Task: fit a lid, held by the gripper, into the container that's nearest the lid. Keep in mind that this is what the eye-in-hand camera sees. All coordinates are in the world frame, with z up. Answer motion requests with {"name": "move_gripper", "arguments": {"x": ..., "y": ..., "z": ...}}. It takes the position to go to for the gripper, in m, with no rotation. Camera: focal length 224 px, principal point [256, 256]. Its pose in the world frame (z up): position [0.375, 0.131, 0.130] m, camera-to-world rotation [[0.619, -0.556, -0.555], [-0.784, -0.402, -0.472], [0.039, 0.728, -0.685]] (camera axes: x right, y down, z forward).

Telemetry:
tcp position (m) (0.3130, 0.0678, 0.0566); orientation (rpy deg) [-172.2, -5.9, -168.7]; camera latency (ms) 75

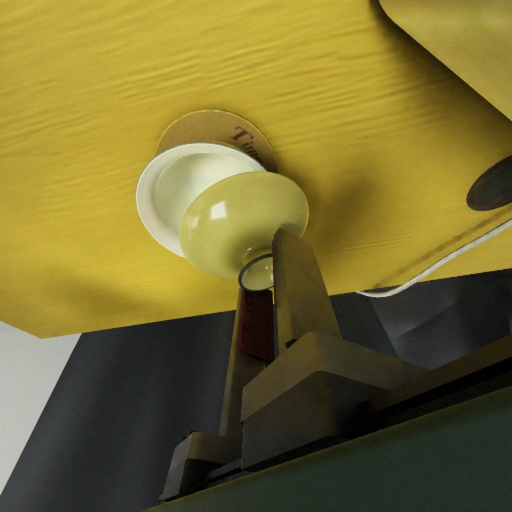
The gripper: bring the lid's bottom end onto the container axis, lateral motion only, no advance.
{"name": "move_gripper", "arguments": {"x": 0.2977, "y": 0.0836, "z": 0.0566}}
